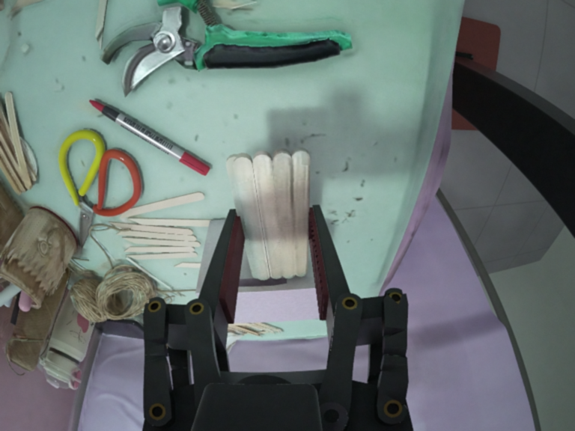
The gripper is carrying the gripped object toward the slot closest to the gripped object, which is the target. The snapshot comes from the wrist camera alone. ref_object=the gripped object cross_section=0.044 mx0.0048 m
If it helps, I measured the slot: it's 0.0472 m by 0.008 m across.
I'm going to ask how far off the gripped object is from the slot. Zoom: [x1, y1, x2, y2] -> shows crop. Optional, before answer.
[160, 130, 390, 360]
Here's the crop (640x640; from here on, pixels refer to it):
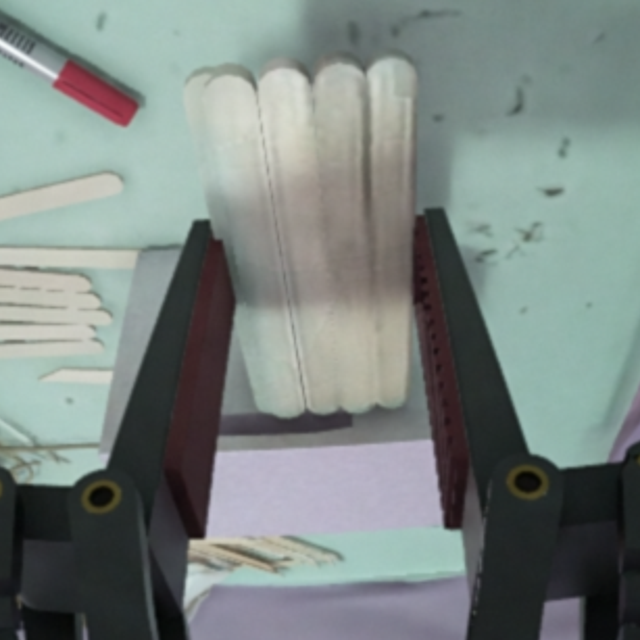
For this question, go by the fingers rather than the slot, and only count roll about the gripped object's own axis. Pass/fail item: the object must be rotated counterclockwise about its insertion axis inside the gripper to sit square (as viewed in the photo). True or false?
False
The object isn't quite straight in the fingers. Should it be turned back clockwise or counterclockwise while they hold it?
It should be turned back clockwise, 3 degrees.
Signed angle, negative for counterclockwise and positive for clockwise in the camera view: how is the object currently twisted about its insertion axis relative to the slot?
-2°
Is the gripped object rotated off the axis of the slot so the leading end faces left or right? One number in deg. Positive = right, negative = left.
0
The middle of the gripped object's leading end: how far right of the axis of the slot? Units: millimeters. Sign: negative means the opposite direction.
18.9
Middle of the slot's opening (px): [271, 423]
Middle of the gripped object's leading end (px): [334, 408]
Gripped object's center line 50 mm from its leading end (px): [322, 295]
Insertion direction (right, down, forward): [0.05, 0.73, 0.69]
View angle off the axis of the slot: 34°
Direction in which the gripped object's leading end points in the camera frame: [0.04, 0.71, 0.70]
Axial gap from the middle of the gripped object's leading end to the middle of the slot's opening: 1.5 mm
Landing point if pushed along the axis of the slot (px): [335, 411]
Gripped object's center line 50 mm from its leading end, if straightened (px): [320, 292]
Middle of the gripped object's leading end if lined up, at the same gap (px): [270, 420]
